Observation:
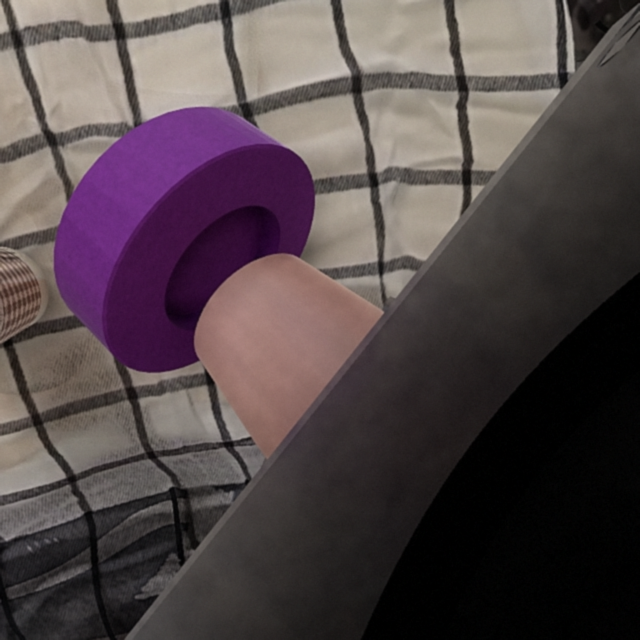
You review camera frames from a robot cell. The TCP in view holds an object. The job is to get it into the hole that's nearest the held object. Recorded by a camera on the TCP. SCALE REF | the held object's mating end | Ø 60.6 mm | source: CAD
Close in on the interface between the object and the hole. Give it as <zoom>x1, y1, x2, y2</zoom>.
<zoom>90, 160, 370, 440</zoom>
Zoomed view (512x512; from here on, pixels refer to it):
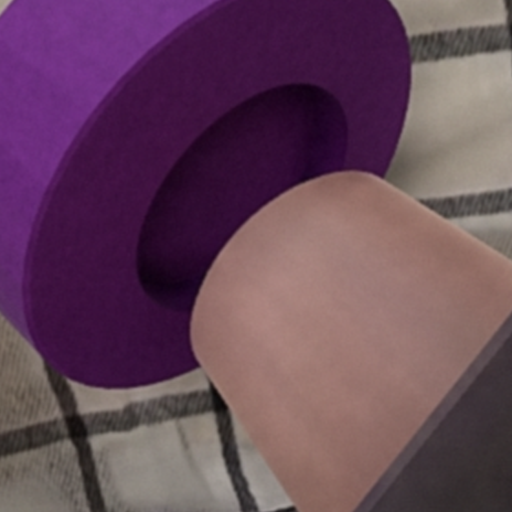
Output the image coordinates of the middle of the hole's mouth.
(252, 204)
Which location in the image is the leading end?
(298, 275)
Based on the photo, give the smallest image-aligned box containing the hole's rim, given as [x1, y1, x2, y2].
[136, 83, 348, 310]
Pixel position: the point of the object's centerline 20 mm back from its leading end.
(354, 329)
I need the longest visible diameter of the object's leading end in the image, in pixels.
253 px
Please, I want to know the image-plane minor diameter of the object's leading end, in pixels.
140 px
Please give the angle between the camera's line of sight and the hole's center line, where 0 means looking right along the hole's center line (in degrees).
59°
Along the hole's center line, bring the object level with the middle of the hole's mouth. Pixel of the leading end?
(244, 229)
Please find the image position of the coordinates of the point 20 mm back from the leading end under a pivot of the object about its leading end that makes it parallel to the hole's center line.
(361, 328)
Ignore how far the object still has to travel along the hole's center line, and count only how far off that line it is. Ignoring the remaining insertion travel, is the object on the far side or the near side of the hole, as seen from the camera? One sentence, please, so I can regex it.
It is on the far side.
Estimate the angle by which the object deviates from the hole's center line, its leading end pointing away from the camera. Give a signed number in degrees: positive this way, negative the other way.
8
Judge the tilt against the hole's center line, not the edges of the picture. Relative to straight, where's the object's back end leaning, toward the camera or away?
It's leaning toward the camera.
